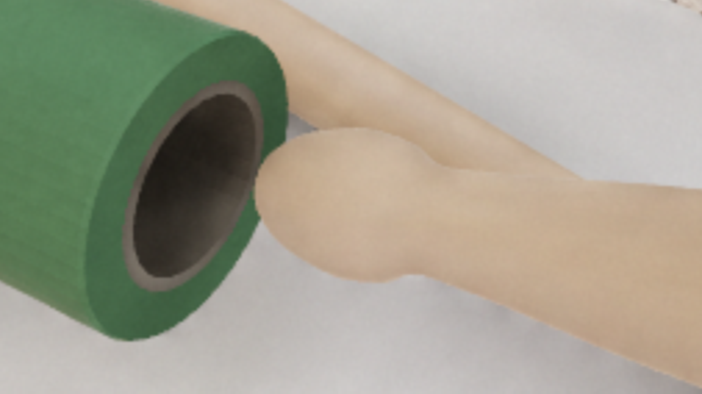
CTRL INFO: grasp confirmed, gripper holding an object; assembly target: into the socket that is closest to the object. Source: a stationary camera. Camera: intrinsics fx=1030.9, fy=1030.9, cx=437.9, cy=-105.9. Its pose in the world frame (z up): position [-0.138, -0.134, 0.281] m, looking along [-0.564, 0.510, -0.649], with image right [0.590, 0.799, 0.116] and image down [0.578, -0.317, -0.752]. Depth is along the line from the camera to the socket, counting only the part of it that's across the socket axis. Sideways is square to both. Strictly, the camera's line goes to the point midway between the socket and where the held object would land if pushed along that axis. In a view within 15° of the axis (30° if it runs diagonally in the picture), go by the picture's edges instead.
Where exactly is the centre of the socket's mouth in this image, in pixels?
(199, 184)
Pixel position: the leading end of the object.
(269, 181)
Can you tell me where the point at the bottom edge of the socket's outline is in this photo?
(156, 278)
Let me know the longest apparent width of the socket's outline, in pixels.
198 px
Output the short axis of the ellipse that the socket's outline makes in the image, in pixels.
98 px
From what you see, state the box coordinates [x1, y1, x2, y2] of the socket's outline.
[133, 93, 255, 277]
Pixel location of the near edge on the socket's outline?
(149, 165)
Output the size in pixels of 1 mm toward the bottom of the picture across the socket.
10.9
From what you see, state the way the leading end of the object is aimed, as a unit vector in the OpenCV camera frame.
[-0.86, -0.05, 0.50]
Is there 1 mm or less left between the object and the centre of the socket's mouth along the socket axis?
No
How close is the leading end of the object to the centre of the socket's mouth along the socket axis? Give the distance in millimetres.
6 mm
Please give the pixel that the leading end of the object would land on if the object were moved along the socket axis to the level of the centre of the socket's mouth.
(219, 161)
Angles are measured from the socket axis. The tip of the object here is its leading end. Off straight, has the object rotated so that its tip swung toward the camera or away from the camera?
Away from the camera
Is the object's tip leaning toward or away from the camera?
It's leaning away from the camera.
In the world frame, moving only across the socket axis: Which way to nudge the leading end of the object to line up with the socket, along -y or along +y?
-y
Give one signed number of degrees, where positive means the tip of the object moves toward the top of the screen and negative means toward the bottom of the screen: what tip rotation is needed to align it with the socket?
7
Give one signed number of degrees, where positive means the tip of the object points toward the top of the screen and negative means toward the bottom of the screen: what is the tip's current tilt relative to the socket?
-7
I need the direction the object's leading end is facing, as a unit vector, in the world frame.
[-0.82, -0.42, -0.39]
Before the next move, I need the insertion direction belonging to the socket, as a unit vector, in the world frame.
[-0.88, -0.43, -0.20]
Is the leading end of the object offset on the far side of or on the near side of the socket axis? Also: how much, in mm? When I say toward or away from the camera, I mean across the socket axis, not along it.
Far side, 2 mm
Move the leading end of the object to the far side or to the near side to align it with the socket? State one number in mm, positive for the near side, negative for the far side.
2
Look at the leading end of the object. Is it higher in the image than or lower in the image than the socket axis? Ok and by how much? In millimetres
Higher, 3 mm
